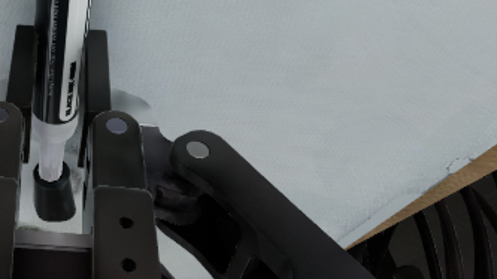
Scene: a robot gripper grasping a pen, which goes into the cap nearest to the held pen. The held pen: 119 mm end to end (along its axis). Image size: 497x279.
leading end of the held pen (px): [50, 172]
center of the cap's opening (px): [51, 172]
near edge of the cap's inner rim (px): [52, 182]
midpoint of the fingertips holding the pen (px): [59, 53]
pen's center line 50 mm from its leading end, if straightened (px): [41, 81]
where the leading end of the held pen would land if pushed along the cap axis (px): [51, 187]
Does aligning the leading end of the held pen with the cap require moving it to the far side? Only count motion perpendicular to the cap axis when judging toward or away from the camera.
yes
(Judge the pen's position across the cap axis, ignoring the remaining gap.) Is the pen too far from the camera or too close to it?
Too close to the camera, by 7.1 mm.
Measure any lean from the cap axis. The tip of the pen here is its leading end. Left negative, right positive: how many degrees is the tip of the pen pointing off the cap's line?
-5.8°
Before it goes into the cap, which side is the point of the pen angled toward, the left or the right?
It's angled toward the left.
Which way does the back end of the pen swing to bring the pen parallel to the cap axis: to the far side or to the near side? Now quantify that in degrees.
far side, 1.0 degrees
